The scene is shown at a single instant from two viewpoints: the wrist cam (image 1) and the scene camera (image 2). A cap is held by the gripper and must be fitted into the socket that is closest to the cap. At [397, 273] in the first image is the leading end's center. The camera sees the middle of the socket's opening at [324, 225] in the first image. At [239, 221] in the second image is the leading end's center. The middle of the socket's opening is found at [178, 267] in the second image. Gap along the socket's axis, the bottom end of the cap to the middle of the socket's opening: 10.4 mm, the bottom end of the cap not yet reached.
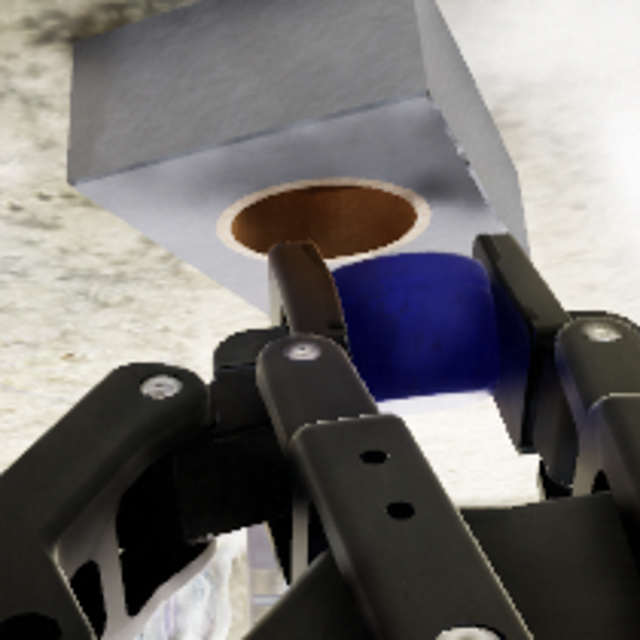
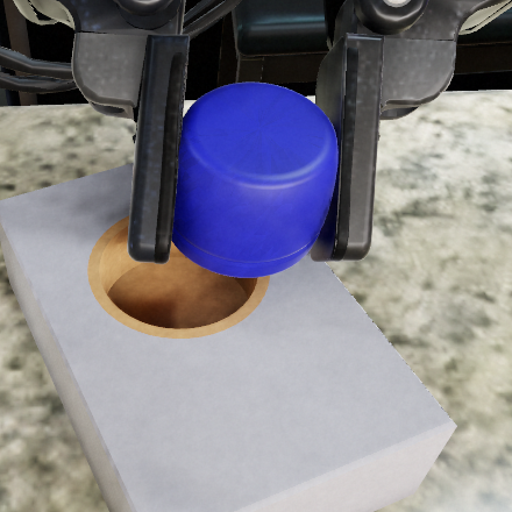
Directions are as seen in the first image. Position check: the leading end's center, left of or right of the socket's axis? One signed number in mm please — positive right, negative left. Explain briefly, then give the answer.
Leading end at [397, 273], socket at [324, 225]
Gap along the axis ≈ 10.4 mm
Pushed straight in, it lands at [392, 217]
Its miss has a component of 68.7 px right
Scale that way ≈ 5.73 px/mm
Offset = 68.7 / 5.73 = 12.0 mm
=> +12.0
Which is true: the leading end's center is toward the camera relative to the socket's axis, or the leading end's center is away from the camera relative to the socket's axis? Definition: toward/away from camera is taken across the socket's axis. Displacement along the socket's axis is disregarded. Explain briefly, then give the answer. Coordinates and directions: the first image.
The first image: leading end at [397, 273], socket at [324, 225]
The second image: leading end at [239, 221], socket at [178, 267]
Let g be the gap along the axis, d the offset away from the first image's camera, and s the offset to the right in the first image
s ≈ 12.0 mm
In the first image it looks 9.0 mm out along the axis: 0.92 g + 0.39 d - 0.02 s = 9.0
In the second image it looks 9.4 mm out along the axis: 0.69 g - 0.71 d + 0.12 s = 9.4
Solving: g = 10.5 mm, d = -1.0 mm
=> toward
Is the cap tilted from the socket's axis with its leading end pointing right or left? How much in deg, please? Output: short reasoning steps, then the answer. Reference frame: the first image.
Leading end at [397, 273]
20 mm back along its center line: [409, 391]
If it were straight, that would be at [408, 388]
The difference has a component of 2.0 px right
At about 6.07 px/mm, that's 2.0 / 6.07 = 0.3 mm
Its rear end leans asin(0.3 / 20) = 1° that way, so its leading end points left
=> left, 1 degree
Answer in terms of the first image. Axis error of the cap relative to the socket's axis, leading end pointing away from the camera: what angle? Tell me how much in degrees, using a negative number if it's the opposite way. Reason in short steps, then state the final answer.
If it were straight, the cap would be seen about 70° from end-on
It's seen about 76° from end-on
Its rear end leans 76 - 70 = 6° away from the camera, so its leading end points toward the camera
=> -6
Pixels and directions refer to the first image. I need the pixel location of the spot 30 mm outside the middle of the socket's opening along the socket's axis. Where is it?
[335, 393]
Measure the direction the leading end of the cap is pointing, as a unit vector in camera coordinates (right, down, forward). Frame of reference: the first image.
[-0.06, -0.96, 0.29]
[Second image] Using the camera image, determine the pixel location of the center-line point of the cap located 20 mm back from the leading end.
[254, 144]
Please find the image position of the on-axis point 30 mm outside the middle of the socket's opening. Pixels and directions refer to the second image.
[183, 147]
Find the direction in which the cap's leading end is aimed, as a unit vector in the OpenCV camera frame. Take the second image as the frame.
[-0.02, 0.52, 0.86]
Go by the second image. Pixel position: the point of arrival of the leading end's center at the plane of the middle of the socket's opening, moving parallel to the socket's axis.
[235, 258]
